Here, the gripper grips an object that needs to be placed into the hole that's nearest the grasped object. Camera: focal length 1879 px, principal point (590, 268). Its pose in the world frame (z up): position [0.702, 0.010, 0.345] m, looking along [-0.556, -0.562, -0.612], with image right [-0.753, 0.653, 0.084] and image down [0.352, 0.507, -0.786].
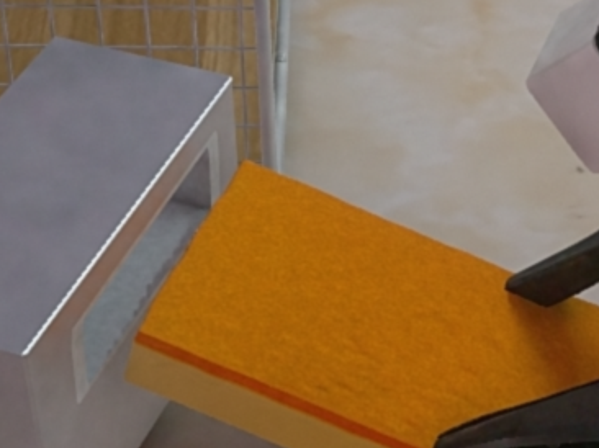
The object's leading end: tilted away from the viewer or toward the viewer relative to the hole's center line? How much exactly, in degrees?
11° toward
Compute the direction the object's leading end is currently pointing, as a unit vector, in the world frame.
[0.57, -0.78, 0.25]
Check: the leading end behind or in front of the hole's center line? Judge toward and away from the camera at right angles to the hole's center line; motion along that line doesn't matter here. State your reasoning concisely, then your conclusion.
Leading end at (184, 264), hole at (150, 260)
Gap along the axis ≈ 6.6 mm
Pushed straight in, it lands at (159, 258)
Its miss has a component of 8.1 px away from the viewer
Scale that way ≈ 1.54 px/mm
Offset = 8.1 / 1.54 = 5.3 mm
Final answer: behind
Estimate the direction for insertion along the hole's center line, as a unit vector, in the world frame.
[0.56, -0.83, 0.00]
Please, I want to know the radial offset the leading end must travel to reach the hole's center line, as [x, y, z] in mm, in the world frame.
[3.8, 2.5, 2.7]
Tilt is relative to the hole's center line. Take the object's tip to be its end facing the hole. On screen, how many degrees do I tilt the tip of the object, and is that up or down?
9°, down
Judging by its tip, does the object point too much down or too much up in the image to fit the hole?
up
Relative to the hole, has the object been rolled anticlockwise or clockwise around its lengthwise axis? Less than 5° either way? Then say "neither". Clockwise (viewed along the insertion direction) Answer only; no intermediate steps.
neither
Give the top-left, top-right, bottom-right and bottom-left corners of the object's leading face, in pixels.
(243, 157), (230, 205), (120, 379), (130, 331)
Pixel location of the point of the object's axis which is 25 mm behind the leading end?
(276, 304)
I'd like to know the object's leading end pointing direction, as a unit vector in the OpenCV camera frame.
[-0.92, -0.39, -0.03]
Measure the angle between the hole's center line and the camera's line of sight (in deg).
68
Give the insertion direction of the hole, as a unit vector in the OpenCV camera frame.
[-0.96, -0.23, 0.16]
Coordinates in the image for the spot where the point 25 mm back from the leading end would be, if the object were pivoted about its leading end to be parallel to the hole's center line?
(278, 287)
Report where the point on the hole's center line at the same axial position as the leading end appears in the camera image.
(175, 266)
